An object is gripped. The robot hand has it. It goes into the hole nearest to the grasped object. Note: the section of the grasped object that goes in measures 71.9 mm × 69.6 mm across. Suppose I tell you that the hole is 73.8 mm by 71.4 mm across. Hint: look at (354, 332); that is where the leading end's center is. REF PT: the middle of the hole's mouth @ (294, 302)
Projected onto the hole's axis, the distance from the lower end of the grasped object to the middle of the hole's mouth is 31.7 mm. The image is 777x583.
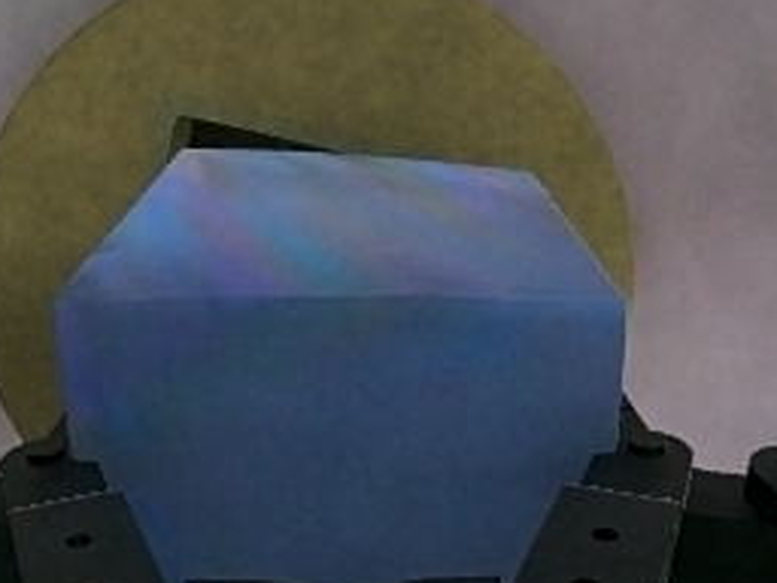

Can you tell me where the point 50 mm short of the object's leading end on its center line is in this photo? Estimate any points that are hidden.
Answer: (354, 447)
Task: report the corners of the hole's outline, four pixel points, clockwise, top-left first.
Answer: (176, 114), (485, 186), (403, 472), (124, 410)
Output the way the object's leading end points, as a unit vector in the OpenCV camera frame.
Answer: [-0.01, -0.37, 0.93]
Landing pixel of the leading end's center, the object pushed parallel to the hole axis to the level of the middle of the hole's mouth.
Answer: (354, 287)
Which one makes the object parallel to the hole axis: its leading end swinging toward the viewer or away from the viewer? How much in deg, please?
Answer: away, 1°
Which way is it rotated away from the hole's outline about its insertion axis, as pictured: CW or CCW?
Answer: CCW
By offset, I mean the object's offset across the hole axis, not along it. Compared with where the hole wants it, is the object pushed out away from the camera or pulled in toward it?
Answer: Pulled in
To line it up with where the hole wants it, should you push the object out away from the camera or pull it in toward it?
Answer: Push out
